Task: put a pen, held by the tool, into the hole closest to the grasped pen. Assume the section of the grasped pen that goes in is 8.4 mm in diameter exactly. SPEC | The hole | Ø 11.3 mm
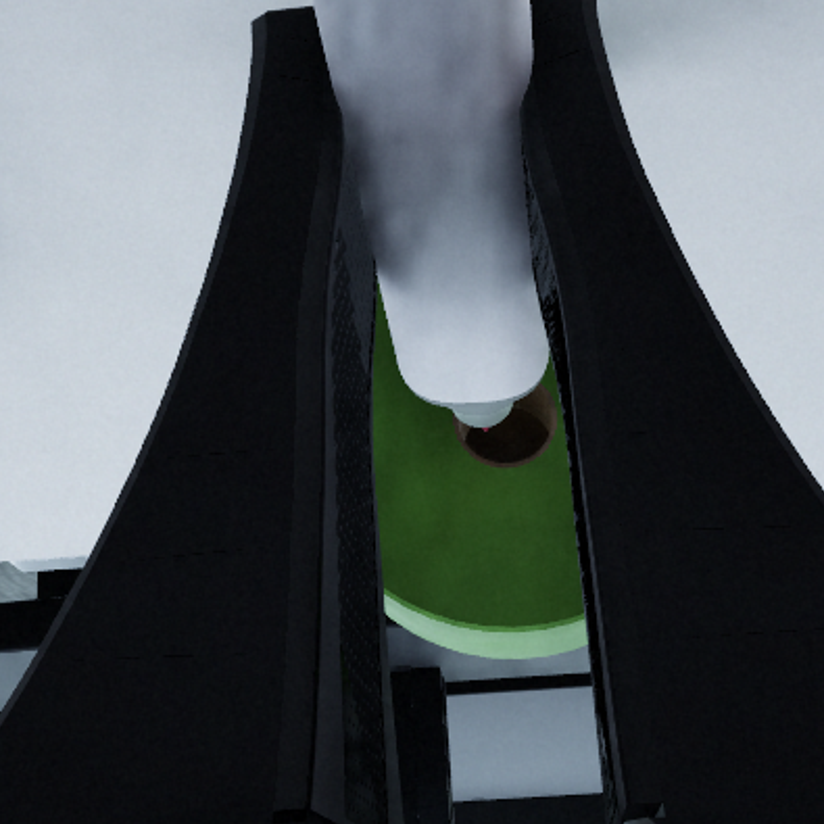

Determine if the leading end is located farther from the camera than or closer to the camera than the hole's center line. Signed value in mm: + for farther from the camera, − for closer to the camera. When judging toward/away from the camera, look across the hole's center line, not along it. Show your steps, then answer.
Leading end at (486, 429), hole at (505, 418)
Gap along the axis ≈ 1.5 mm
Pushed straight in, it lands at (486, 433)
Its miss has a component of 12.9 px closer to the camera
Scale that way ≈ 7.94 px/mm
Offset = 12.9 / 7.94 = 1.6 mm
Answer: -1.6
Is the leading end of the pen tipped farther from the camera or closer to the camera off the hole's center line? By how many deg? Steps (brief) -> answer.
Leading end at (486, 429)
50 mm back along its center line: (452, 196)
If it were straight, that would be at (462, 254)
The difference has a component of 60.7 px farther from the camera
At about 9.83 px/mm, that's 60.7 / 9.83 = 6.2 mm
Its back end leans asin(6.2 / 50) = 7° that way, so its leading end points closer to the camera
Answer: Closer, 7°
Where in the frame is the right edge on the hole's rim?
(552, 413)
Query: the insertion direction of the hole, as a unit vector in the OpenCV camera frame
[0.11, 0.42, 0.90]
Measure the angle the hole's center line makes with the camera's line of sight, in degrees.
19°
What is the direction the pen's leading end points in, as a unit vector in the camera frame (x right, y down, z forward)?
[0.12, 0.52, 0.84]
